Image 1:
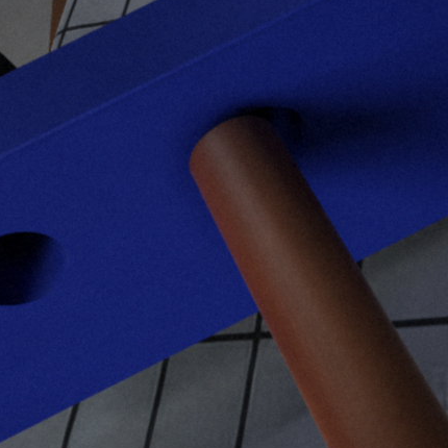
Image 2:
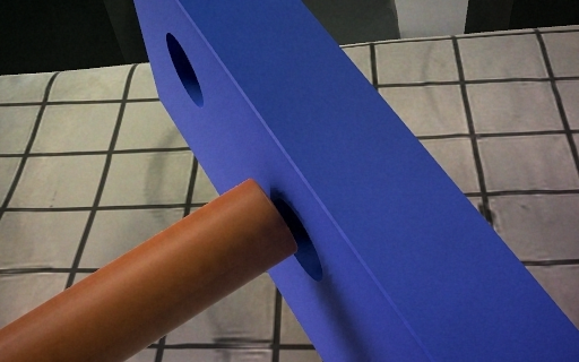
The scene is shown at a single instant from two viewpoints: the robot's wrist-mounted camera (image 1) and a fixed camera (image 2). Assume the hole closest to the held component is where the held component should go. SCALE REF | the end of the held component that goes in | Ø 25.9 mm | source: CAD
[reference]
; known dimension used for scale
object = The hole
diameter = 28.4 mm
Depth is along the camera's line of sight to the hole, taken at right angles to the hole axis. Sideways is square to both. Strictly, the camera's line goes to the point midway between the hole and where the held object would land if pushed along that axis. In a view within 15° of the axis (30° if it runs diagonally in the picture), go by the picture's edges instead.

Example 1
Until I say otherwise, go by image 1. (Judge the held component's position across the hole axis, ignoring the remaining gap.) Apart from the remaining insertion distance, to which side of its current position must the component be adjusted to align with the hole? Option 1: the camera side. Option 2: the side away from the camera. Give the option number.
2

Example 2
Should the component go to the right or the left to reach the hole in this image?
The right

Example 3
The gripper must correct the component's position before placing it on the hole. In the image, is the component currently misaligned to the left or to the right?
To the left

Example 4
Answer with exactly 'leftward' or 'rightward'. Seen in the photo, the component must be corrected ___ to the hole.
rightward

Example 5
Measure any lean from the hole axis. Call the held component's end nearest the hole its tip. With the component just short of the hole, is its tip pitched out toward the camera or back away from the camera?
Out toward the camera

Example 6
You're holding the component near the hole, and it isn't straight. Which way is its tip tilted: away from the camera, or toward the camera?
toward
